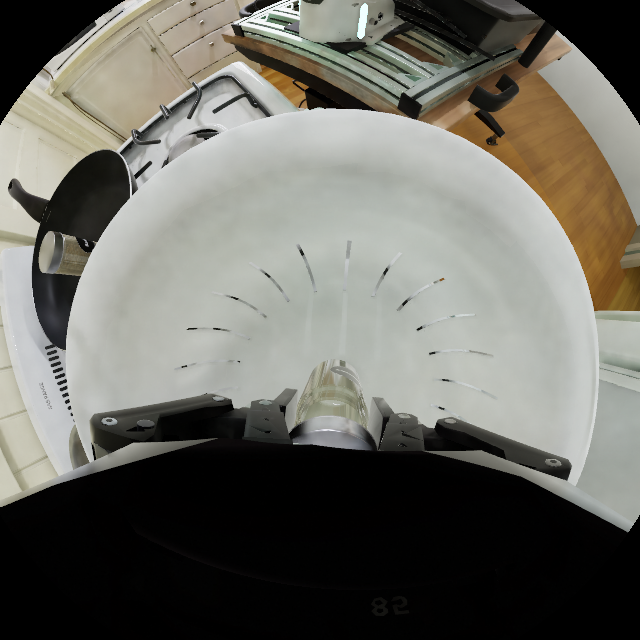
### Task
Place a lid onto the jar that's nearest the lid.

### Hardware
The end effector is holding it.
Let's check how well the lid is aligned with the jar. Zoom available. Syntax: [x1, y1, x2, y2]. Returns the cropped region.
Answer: [240, 360, 410, 530]
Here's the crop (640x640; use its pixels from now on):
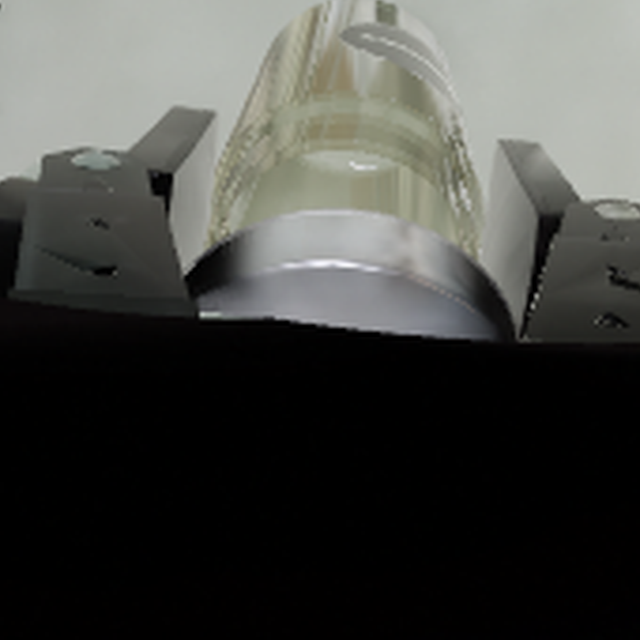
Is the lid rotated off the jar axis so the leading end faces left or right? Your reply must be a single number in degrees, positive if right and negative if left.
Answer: -1
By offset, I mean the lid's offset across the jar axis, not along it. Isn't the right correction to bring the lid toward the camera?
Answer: Yes
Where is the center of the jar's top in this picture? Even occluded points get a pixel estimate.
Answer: [341, 266]
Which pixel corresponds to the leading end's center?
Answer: [336, 365]
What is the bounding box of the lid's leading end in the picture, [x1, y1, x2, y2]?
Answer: [156, 206, 517, 495]
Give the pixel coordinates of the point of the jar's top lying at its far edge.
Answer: [331, 379]
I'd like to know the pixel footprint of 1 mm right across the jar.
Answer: 7.2
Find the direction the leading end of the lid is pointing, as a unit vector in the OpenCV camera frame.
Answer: [0.06, -0.06, 1.00]
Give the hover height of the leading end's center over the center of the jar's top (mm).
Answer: 19.1 mm
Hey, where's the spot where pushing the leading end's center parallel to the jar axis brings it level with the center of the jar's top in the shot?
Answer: [342, 293]
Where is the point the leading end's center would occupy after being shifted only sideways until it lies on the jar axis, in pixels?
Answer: [334, 335]
